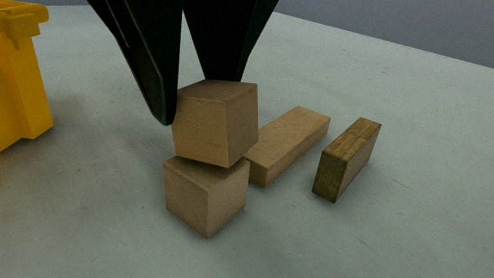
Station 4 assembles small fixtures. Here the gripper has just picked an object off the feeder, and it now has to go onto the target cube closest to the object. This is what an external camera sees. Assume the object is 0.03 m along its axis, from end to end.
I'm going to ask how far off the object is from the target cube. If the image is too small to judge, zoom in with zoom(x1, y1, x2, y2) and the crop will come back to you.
zoom(130, 40, 320, 230)
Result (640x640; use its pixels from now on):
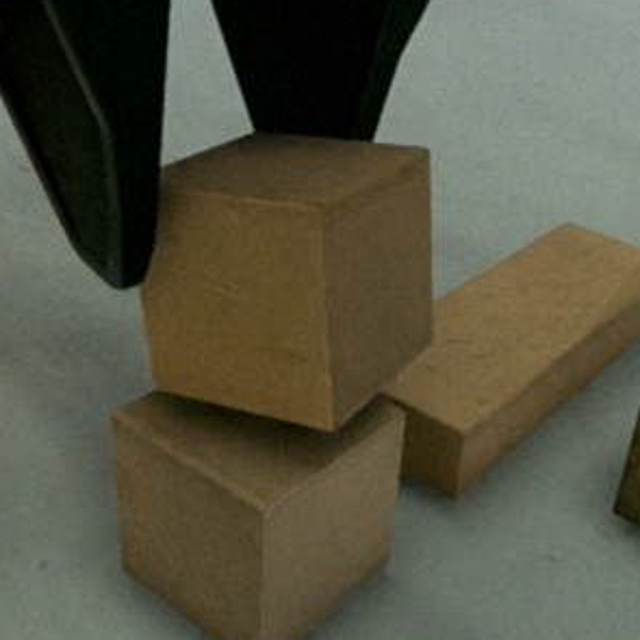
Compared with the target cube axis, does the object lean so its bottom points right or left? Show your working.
Bottom at [298, 366]
30 mm back along its center line: [282, 163]
If it were straight, that would be at [307, 172]
The difference has a component of 24.8 px left
At about 7.71 px/mm, that's 24.8 / 7.71 = 3.2 mm
Its upper end leans asin(3.2 / 30) = 6° that way, so its bottom points right
=> right
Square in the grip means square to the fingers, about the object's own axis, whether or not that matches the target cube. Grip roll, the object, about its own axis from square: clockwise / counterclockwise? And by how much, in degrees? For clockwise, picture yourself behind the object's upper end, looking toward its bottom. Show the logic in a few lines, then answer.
Across its bottom, its midline runs from [215, 349] to [389, 386]
Square in the fingers, that would run from [235, 339] to [370, 398]
So it's rolled about 17° counterclockwise
=> 17 degrees counterclockwise
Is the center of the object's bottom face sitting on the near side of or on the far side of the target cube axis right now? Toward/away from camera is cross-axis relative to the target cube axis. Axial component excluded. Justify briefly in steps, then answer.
Bottom at [298, 366], target cube at [261, 410]
Gap along the axis ≈ 3.8 mm
Pushed straight on, it lands at [297, 388]
Its miss has a component of 22.8 px to the far side
Scale that way ≈ 4.02 px/mm
Offset = 22.8 / 4.02 = 5.7 mm
=> far side
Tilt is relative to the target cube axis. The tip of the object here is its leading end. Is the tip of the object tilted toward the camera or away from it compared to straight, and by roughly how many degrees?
Toward the camera, 7°
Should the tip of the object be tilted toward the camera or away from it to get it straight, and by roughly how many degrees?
Away from the camera, 7°
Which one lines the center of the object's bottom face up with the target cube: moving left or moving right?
left
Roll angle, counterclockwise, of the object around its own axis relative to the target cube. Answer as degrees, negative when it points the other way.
10
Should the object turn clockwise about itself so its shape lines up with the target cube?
yes
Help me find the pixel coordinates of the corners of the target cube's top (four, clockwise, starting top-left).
[105, 410], [260, 331], [410, 409], [263, 512]
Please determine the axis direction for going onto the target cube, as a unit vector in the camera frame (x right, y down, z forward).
[-0.09, 0.85, 0.52]
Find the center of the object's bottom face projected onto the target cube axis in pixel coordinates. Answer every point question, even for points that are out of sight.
[262, 388]
